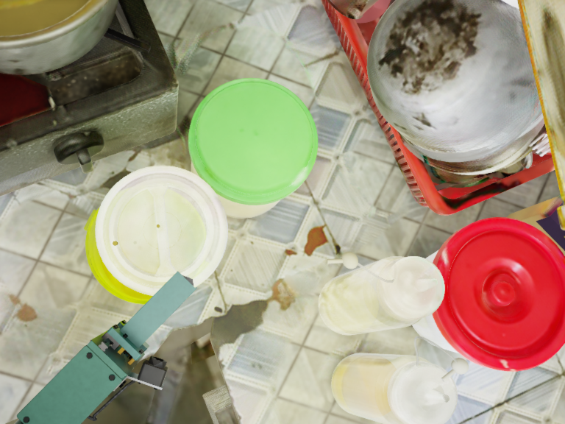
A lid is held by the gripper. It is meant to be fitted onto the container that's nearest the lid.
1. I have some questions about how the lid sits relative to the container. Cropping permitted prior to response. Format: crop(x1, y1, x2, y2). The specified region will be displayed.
crop(0, 80, 310, 390)
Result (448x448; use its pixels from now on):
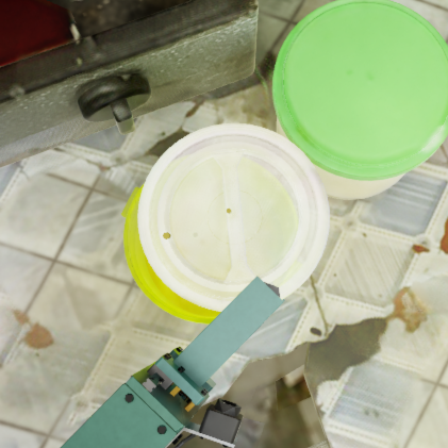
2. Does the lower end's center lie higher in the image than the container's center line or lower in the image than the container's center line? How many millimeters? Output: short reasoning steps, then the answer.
Lower end at (236, 218), container at (212, 235)
Gap along the axis ≈ 26.5 mm
Pushed straight on, it lands at (236, 224)
Its miss has a component of 11.8 px up in the image
Scale that way ≈ 1.4 px/mm
Offset = 11.8 / 1.4 = 8.4 mm
=> 8.4 mm higher
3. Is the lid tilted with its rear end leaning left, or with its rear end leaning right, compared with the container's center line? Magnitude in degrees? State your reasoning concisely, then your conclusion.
Lower end at (236, 218)
20 mm back along its center line: (234, 216)
If it were straight, that would be at (236, 213)
The difference has a component of 2.0 px left
At about 1.53 px/mm, that's 2.0 / 1.53 = 1.3 mm
Its rear end leans asin(1.3 / 20) = 4° that way, so its lower end points right
=> 4 deg left
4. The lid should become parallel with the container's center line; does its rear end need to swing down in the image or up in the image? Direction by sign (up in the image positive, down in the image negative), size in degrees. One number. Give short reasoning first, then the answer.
Lower end at (236, 218)
20 mm back along its center line: (234, 216)
If it were straight, that would be at (236, 213)
The difference has a component of 2.6 px down in the image
At about 1.49 px/mm, that's 2.6 / 1.49 = 1.7 mm
Its rear end leans asin(1.7 / 20) = 5° that way, so its lower end points up in the image
=> 5
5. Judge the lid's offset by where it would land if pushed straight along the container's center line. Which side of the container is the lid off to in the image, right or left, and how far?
Right, 16.0 mm
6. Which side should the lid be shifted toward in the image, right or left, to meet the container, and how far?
Left, 16.0 mm
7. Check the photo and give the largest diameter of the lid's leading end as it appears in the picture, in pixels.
190
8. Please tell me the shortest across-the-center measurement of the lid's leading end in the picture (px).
185
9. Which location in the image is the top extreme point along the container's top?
(215, 151)
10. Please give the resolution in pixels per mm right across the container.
1.4
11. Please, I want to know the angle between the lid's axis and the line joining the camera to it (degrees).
6
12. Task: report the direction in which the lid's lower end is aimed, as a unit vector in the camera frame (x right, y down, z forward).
[-0.10, 0.10, 0.99]
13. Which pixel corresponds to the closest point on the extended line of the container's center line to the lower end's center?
(211, 230)
